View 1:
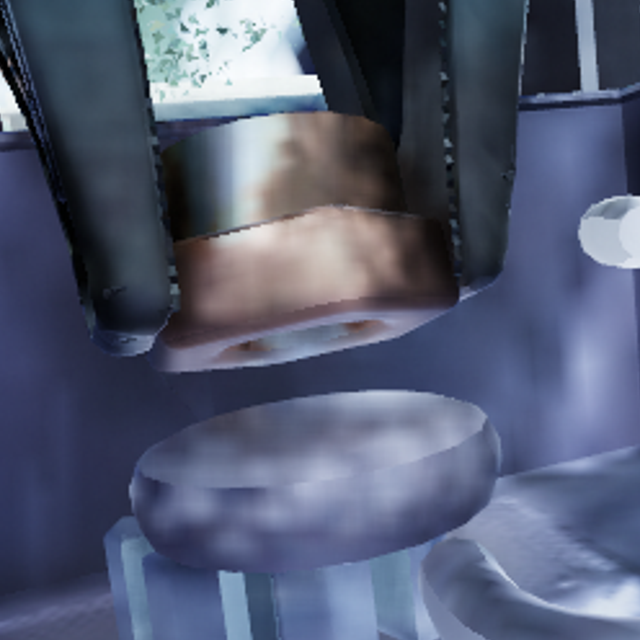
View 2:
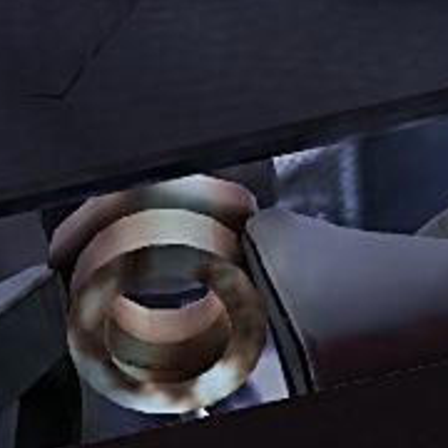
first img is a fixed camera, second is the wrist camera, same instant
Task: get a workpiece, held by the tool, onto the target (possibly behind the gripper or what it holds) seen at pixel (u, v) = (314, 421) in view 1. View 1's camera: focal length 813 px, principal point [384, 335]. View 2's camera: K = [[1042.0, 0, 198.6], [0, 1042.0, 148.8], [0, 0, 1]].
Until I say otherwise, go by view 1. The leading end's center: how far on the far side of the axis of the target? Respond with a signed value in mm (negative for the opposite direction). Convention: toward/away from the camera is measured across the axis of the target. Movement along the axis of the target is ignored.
-0.4

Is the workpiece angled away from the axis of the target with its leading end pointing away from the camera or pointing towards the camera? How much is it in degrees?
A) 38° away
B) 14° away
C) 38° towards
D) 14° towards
D

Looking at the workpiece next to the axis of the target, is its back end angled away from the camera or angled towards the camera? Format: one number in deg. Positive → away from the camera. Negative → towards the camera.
14

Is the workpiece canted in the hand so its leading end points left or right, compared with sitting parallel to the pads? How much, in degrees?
0°

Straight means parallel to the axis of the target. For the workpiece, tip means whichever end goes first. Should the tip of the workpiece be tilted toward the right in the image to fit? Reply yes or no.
no

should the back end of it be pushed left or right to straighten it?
right
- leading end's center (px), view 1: [304, 342]
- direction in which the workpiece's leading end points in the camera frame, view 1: [0.20, 0.97, -0.12]
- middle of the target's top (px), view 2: [160, 217]
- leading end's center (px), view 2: [164, 258]
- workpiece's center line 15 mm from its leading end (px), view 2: [167, 326]
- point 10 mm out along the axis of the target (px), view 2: [166, 272]
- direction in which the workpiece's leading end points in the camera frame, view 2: [-0.05, -0.40, 0.91]
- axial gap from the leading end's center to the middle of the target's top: 7.1 mm
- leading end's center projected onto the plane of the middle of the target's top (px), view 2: [160, 219]
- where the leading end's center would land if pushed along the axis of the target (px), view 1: [314, 422]
